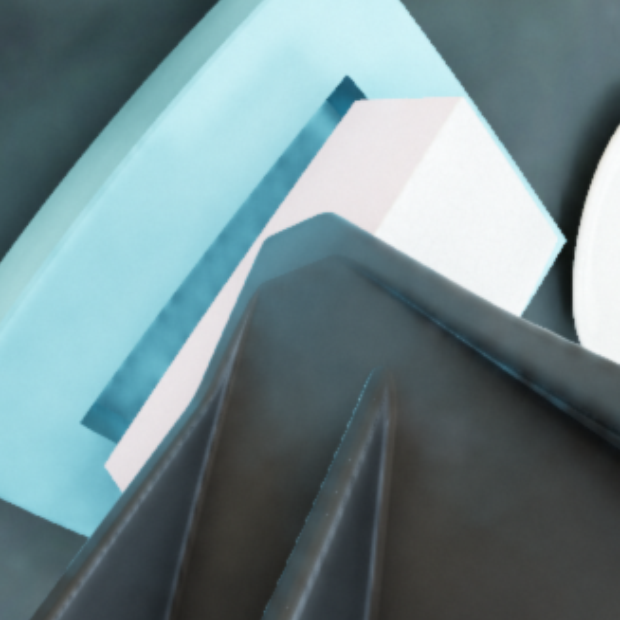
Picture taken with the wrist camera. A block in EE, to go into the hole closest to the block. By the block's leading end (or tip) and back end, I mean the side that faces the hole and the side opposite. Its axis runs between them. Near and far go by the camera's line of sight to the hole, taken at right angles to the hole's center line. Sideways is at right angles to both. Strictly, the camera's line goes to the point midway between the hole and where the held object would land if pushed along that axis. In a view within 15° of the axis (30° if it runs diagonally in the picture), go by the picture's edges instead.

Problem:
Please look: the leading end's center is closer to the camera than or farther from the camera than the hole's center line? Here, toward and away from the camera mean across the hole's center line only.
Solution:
Farther
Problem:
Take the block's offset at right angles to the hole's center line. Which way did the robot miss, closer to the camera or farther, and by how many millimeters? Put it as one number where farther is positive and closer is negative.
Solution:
+2 mm
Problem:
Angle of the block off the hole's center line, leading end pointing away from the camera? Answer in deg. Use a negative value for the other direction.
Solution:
-1
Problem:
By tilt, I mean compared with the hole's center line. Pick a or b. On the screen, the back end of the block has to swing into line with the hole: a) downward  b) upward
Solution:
a
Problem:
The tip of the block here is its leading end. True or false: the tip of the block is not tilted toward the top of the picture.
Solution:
True
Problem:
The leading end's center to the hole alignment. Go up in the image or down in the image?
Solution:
Up
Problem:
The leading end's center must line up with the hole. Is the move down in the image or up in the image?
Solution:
Up
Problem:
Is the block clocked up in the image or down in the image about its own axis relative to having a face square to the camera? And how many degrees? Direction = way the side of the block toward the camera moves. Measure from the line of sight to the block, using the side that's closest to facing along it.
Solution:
Up, 10 deg
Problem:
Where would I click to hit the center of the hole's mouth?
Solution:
(287, 304)
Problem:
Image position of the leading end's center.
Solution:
(305, 330)
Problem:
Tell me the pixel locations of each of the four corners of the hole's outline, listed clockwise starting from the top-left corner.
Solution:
(347, 73), (455, 203), (241, 503), (79, 423)
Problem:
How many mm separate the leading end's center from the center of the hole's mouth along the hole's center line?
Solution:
5 mm
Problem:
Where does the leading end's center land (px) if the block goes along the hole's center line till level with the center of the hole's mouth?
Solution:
(289, 320)
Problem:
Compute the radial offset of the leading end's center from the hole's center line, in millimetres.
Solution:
3 mm
